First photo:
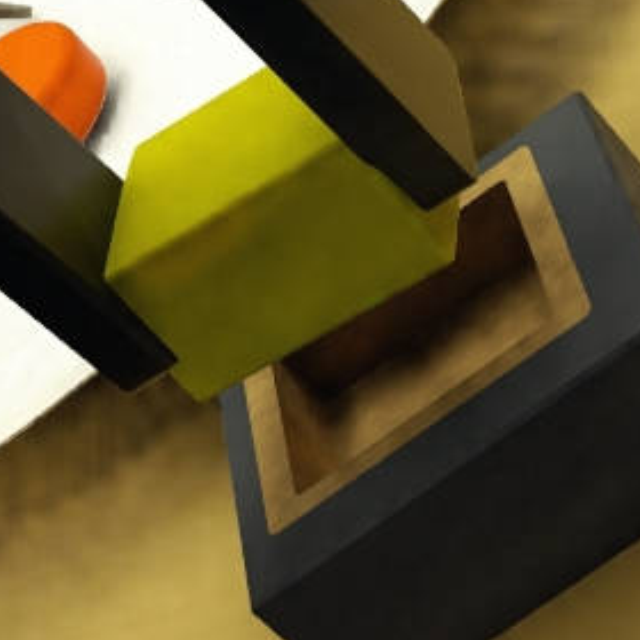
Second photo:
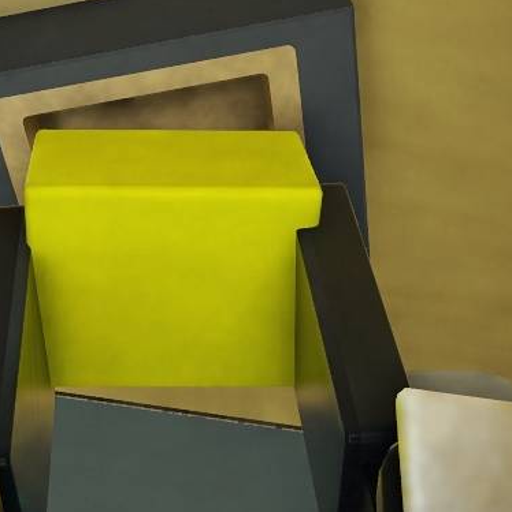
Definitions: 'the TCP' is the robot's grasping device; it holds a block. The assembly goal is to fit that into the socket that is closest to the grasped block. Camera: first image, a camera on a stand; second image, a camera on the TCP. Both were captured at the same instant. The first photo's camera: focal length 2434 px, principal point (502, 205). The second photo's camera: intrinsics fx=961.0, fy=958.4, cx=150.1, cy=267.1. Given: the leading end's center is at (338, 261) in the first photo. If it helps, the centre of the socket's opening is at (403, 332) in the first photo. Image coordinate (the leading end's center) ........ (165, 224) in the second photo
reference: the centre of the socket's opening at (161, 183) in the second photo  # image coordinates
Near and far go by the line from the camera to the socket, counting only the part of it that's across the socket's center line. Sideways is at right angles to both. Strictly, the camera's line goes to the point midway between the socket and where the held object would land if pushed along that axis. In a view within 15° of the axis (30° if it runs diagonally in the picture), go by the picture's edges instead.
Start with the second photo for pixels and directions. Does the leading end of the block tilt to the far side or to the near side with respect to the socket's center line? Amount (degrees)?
far side, 6.0 degrees
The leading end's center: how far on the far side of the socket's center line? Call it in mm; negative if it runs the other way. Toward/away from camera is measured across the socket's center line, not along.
-0.5
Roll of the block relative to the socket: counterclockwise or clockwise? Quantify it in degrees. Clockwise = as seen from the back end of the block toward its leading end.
clockwise, 11.6 degrees
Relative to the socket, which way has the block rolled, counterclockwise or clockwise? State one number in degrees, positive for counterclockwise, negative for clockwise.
-11.6
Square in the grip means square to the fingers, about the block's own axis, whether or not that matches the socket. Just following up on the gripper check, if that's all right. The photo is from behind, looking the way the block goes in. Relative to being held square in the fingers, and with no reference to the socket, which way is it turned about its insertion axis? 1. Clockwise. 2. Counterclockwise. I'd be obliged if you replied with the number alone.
1
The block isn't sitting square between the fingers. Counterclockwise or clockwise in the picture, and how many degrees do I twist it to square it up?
Counterclockwise, 4.6°
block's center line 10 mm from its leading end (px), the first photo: (277, 192)
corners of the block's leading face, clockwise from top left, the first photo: (234, 259), (471, 120), (457, 263), (199, 408)
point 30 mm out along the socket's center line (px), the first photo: (220, 143)
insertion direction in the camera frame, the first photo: [0.57, 0.64, 0.52]
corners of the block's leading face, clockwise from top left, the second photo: (35, 127), (298, 128), (280, 311), (44, 311)
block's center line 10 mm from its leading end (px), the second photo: (168, 263)
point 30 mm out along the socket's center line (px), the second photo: (171, 320)
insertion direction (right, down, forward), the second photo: [-0.03, -0.58, 0.81]
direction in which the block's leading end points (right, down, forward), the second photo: [-0.02, -0.50, 0.87]
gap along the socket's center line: 11.2 mm
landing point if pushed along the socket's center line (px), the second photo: (161, 179)
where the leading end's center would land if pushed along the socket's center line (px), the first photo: (404, 328)
